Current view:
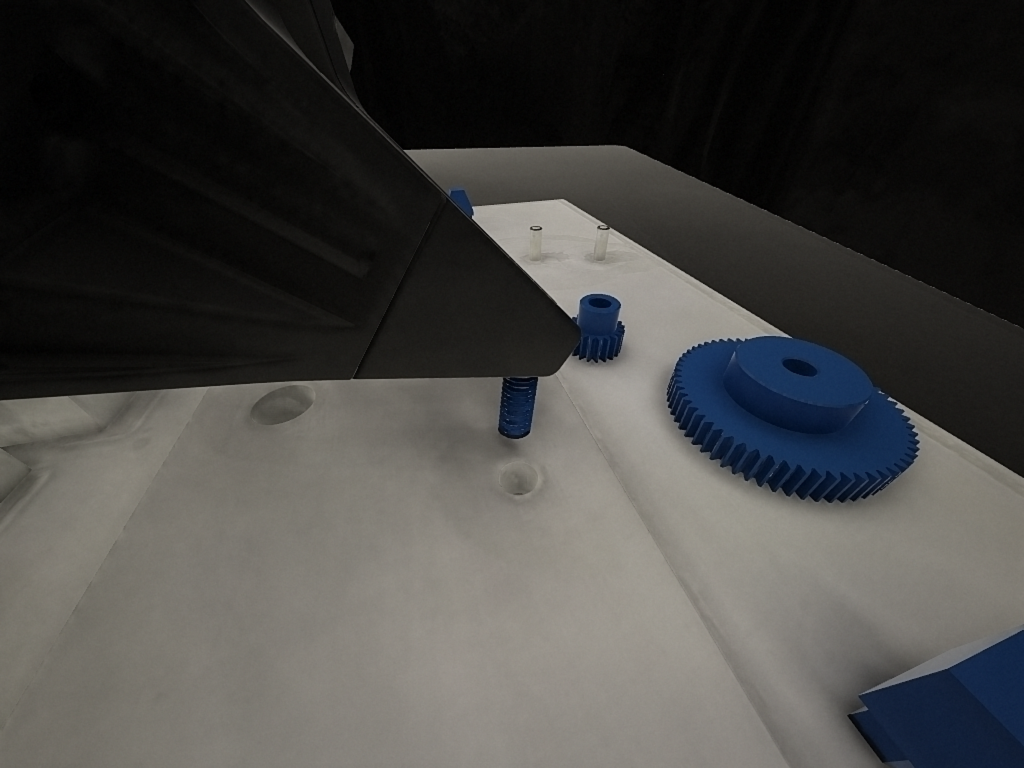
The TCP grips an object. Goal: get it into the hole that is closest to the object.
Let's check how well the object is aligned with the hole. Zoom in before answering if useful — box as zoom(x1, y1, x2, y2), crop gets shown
zoom(410, 350, 590, 530)
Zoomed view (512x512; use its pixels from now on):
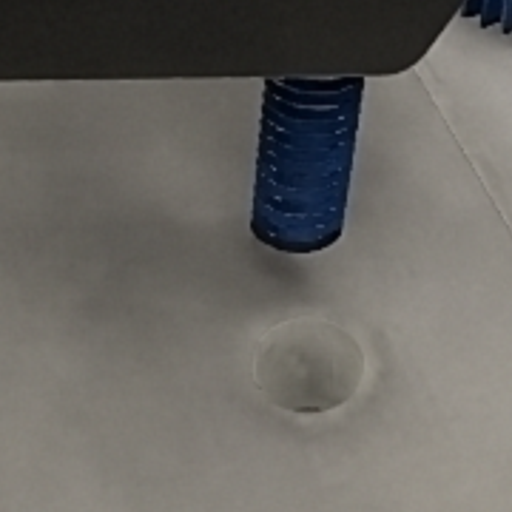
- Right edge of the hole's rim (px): [363, 361]
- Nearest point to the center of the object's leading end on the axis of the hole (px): [307, 318]

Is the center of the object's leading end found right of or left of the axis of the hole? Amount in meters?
Left, 0.0008 m

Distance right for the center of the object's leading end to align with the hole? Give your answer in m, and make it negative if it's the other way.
0.0008

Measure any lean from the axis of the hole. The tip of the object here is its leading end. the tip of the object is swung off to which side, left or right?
left

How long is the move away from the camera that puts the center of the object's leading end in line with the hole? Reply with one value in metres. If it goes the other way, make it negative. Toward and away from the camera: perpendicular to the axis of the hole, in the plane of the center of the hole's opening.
-0.0098

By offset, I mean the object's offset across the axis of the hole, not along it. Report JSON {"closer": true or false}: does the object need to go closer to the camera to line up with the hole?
{"closer": true}
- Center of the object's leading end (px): [296, 225]
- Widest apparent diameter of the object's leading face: 92 px
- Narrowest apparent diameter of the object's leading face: 56 px
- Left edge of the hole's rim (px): [252, 362]
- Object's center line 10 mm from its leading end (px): [308, 126]

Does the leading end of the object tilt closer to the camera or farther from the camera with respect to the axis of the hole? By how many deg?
Closer, 10 degrees
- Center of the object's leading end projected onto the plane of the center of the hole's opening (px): [297, 269]
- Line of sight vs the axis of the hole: 35 degrees
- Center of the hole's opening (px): [307, 362]
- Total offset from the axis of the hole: 0.0098 m
